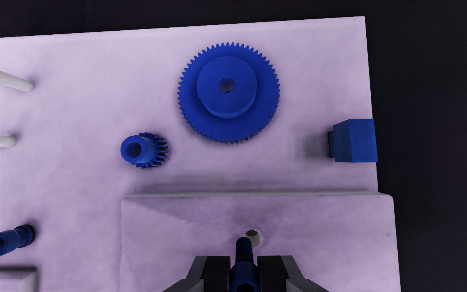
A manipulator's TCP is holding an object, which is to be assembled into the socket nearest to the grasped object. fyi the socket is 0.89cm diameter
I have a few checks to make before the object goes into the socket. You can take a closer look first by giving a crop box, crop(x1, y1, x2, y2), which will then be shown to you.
crop(180, 192, 280, 292)
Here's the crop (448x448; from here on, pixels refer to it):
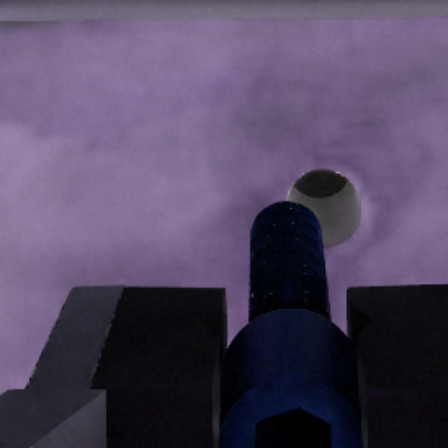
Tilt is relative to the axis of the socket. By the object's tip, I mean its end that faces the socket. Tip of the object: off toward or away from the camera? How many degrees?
Toward, 10°
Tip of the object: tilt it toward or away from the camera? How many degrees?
Away, 10°
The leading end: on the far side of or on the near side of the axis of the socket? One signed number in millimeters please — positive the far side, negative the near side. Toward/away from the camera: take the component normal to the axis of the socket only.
+0.2
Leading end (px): (285, 231)
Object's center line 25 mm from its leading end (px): (290, 422)
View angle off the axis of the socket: 23°
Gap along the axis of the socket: 5.1 mm
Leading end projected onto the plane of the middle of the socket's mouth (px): (285, 211)
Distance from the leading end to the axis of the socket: 4.6 mm
